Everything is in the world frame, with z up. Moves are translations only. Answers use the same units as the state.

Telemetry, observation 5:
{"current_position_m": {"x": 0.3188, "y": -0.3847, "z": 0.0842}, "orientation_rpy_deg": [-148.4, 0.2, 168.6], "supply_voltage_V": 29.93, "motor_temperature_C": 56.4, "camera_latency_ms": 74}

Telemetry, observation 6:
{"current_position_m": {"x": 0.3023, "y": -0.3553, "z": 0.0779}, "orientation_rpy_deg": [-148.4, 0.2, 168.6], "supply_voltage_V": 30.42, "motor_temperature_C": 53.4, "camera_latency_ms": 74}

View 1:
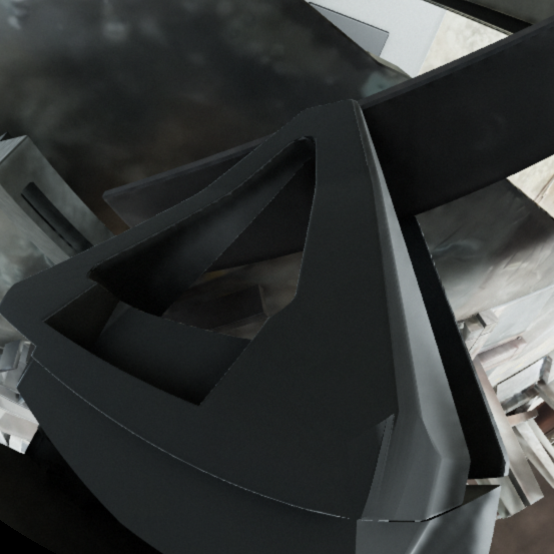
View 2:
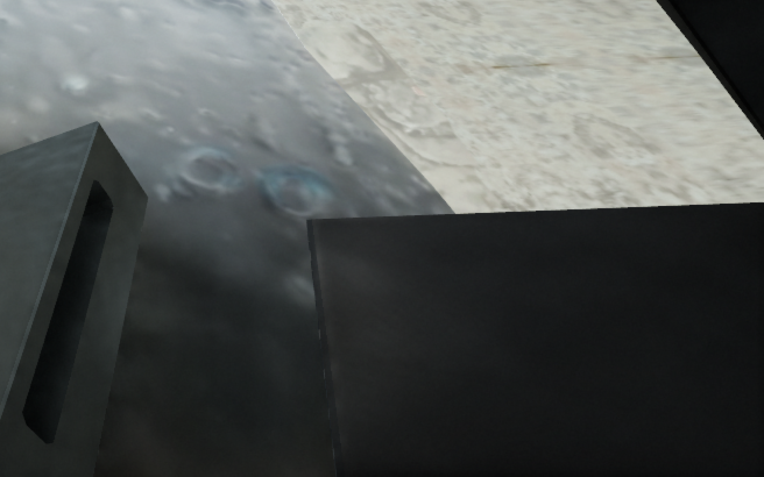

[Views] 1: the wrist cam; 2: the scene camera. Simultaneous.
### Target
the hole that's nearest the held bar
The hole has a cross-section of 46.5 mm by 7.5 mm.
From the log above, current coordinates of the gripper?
{"x": 0.3023, "y": -0.3553, "z": 0.0779}
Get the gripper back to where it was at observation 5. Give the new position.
{"x": 0.3188, "y": -0.3847, "z": 0.0842}
